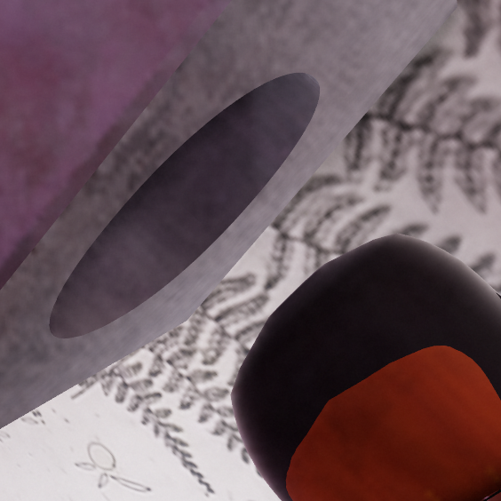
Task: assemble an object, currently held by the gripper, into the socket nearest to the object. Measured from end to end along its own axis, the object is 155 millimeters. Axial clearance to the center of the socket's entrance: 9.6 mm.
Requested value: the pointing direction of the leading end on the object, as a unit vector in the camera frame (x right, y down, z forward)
[-0.70, -0.71, 0.01]
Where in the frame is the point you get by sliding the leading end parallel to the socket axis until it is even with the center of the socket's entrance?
[206, 208]
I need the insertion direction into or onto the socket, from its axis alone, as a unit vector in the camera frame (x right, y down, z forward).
[-0.74, -0.67, 0.01]
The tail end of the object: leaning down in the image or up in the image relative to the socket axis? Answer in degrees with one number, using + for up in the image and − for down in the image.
-3.4
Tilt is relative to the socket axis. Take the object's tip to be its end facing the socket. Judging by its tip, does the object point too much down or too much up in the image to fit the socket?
up
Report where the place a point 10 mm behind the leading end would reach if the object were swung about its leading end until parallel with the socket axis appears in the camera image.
[392, 376]
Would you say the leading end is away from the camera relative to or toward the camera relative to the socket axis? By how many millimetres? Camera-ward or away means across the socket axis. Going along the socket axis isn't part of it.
1.7 mm away
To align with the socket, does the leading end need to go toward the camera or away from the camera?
Toward
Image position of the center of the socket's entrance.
[201, 206]
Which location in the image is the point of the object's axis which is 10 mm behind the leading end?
[386, 382]
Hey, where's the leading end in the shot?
[297, 290]
